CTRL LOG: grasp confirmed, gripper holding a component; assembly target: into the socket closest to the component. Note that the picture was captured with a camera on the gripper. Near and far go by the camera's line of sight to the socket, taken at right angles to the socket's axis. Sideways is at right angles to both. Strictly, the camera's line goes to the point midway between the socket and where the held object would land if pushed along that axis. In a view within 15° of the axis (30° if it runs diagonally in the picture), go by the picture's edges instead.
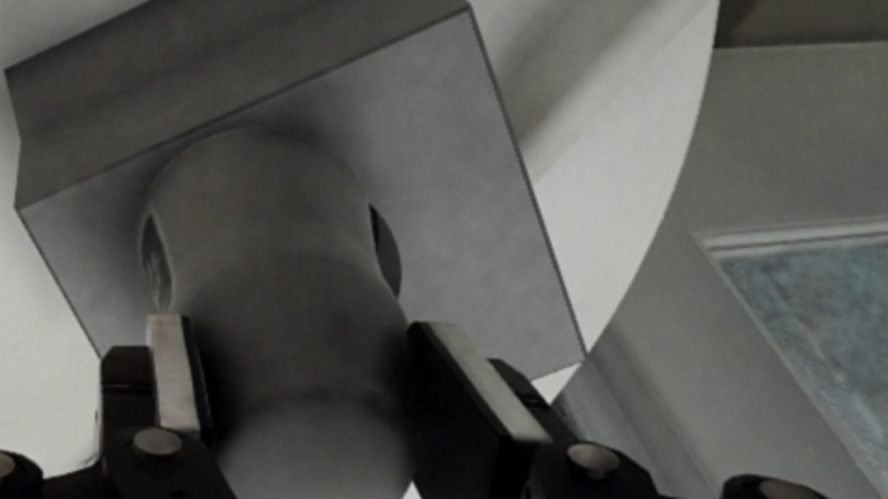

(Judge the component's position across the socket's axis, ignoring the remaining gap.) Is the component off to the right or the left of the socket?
It's off to the left.
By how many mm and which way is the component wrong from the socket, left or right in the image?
1 mm left
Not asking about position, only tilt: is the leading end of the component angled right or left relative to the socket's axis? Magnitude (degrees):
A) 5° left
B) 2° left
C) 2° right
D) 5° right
C
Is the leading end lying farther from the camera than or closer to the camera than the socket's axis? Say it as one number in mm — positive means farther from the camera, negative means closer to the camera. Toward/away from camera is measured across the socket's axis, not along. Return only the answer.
-13
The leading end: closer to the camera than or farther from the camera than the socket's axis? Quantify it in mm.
13 mm closer
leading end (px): (252, 235)
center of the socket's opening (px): (277, 287)
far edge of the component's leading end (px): (284, 327)
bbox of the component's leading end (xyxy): [135, 126, 370, 333]
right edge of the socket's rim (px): (398, 249)
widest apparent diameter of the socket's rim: 250 px
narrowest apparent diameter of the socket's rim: 212 px
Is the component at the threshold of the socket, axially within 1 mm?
yes
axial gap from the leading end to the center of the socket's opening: 1 mm
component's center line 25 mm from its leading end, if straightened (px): (274, 300)
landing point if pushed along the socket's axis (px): (251, 232)
